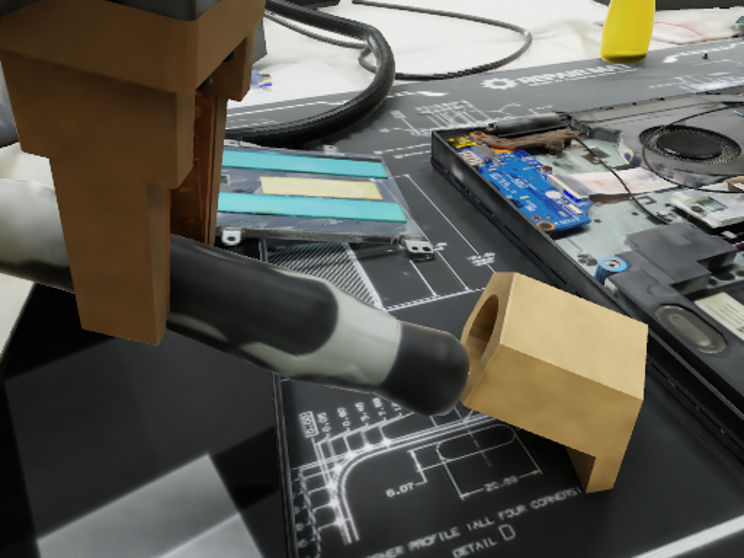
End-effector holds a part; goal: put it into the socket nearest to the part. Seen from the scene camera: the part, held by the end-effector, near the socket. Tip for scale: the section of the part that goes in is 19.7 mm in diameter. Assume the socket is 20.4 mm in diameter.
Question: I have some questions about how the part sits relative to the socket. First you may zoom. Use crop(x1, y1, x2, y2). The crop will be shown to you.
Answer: crop(190, 138, 610, 558)
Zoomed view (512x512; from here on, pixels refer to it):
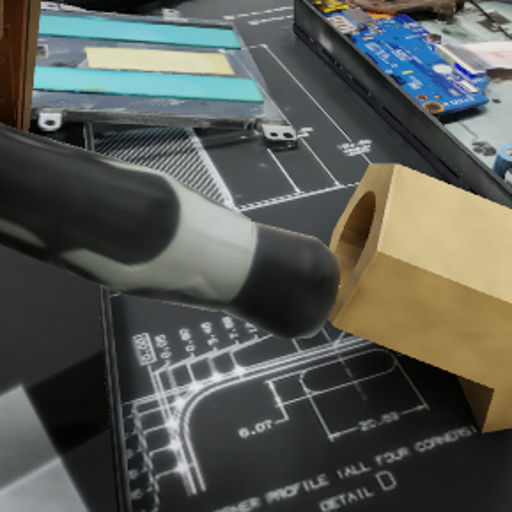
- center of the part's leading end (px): (320, 295)
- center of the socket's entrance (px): (352, 239)
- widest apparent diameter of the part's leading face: 94 px
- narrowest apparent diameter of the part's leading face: 34 px
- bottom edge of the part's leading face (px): (304, 339)
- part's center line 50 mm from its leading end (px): (47, 198)
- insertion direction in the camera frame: [0.93, 0.37, 0.04]
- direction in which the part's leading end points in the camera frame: [0.92, 0.35, 0.18]
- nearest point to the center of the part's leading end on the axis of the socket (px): (328, 229)
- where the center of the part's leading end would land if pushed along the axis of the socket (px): (346, 305)
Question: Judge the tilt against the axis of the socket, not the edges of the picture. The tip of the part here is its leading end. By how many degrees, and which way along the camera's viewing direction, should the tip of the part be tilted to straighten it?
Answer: 7.6° toward the camera
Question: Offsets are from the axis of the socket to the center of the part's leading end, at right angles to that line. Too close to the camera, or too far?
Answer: Too close.
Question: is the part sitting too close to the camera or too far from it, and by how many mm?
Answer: too close to the camera, 12.6 mm
